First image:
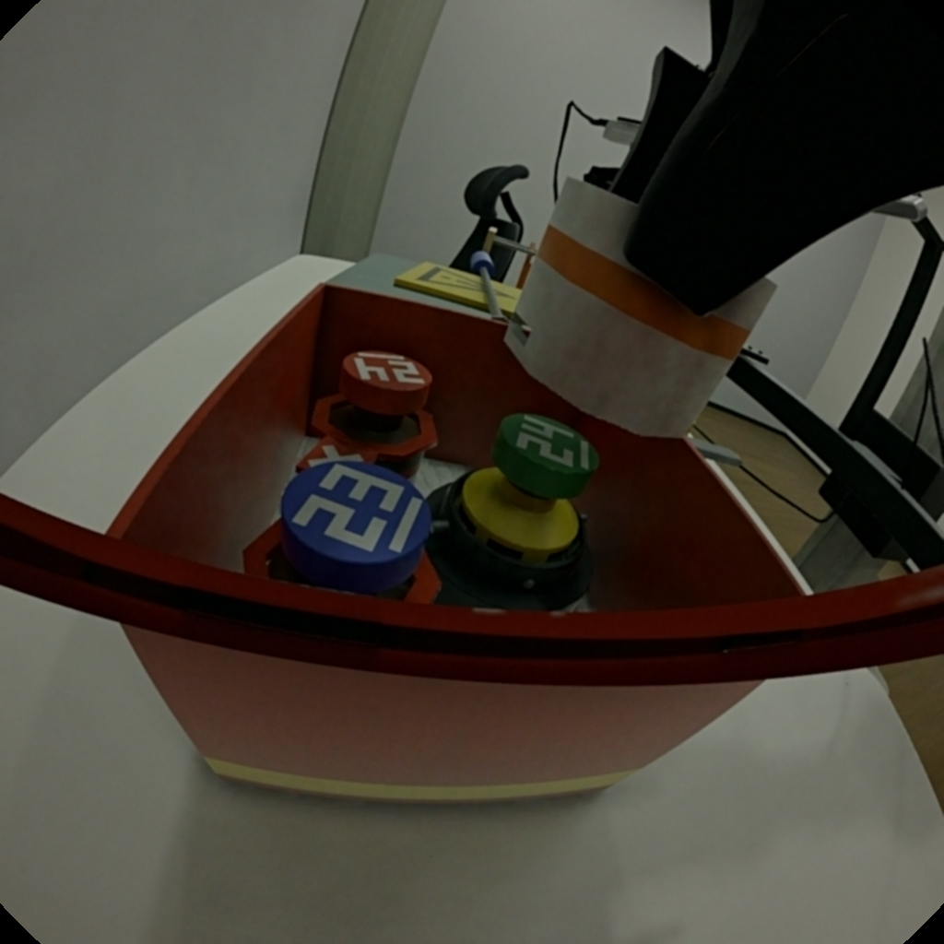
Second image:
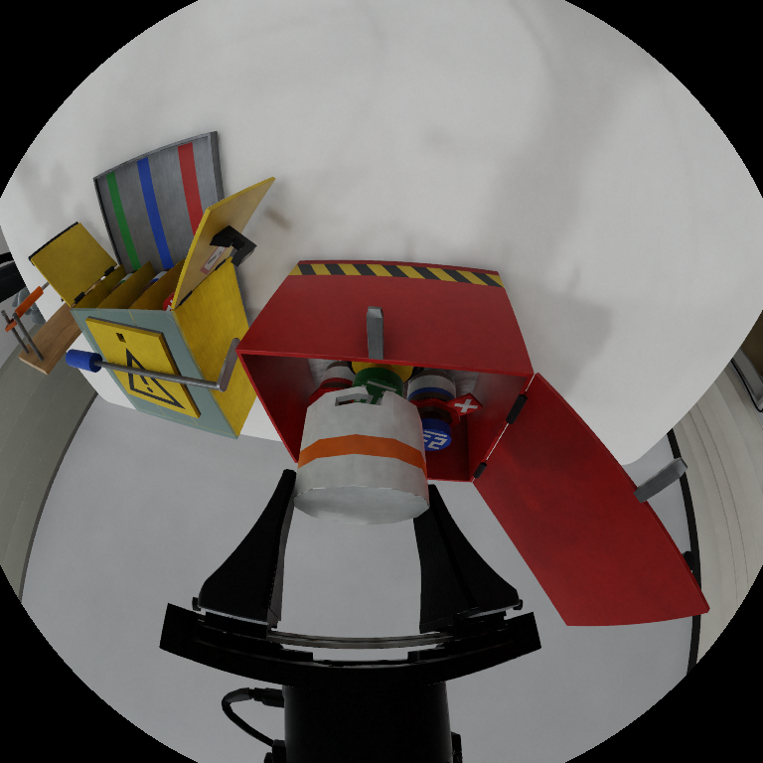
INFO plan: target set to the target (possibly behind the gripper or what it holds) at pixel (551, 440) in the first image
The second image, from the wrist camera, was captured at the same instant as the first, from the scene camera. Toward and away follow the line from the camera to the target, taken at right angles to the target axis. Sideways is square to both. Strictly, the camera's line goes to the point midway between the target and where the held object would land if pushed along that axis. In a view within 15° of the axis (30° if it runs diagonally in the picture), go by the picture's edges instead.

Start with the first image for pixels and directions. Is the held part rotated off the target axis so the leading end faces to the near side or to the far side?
Far side
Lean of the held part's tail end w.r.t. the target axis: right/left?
Right
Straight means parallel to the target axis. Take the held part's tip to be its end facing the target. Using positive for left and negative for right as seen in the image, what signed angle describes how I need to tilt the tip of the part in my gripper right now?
-3°
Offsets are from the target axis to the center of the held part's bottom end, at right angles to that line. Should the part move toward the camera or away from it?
toward
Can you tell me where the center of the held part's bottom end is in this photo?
(603, 369)
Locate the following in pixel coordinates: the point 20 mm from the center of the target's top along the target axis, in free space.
(575, 384)
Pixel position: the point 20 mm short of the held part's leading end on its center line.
(632, 312)
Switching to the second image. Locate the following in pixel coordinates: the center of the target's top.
(376, 397)
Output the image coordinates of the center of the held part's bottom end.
(363, 424)
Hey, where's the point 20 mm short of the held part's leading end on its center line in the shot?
(362, 456)
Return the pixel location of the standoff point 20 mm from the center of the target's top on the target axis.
(371, 423)
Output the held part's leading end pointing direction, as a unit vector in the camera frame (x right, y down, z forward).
[-0.01, -0.75, 0.66]
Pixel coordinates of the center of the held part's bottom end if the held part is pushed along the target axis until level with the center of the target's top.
(370, 388)
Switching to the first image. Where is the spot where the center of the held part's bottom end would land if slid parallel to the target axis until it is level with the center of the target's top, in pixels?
(571, 440)
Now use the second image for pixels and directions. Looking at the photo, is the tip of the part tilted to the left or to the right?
To the left.
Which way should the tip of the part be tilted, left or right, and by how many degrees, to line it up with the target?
Right, 8 degrees
